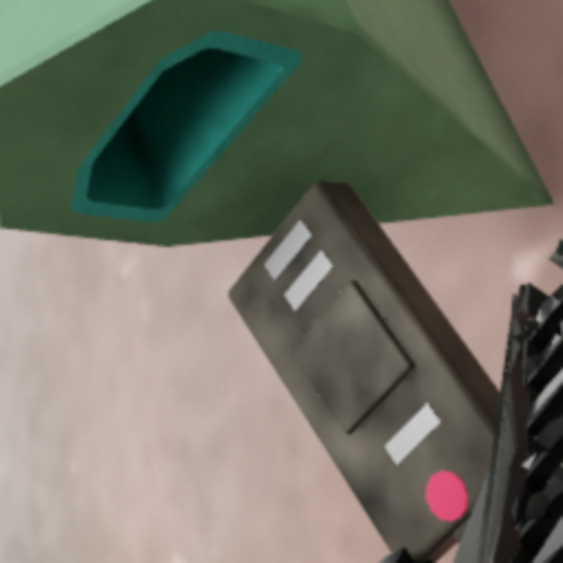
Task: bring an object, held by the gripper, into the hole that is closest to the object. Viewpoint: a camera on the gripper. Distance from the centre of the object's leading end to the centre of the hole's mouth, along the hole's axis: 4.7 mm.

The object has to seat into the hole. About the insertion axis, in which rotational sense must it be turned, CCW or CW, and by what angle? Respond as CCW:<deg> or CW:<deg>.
CCW:2
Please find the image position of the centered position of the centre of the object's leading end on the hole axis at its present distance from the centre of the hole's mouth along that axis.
(192, 186)
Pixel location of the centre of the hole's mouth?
(173, 133)
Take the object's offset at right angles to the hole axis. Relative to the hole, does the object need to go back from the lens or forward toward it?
Forward toward the lens, 10.9 mm.
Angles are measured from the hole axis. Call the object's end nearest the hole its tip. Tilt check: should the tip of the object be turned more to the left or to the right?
right
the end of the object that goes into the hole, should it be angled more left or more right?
right
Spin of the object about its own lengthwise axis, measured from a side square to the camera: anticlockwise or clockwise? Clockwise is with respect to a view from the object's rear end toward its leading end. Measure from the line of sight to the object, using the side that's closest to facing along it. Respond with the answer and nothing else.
anticlockwise
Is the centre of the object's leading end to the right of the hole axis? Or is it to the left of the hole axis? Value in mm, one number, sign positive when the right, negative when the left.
4.9
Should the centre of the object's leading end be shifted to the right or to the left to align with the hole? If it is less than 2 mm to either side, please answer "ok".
left
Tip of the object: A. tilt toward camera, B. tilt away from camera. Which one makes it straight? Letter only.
B
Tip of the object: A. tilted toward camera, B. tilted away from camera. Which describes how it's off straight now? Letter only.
A
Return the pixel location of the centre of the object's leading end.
(284, 237)
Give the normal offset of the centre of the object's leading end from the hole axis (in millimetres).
12.0 mm
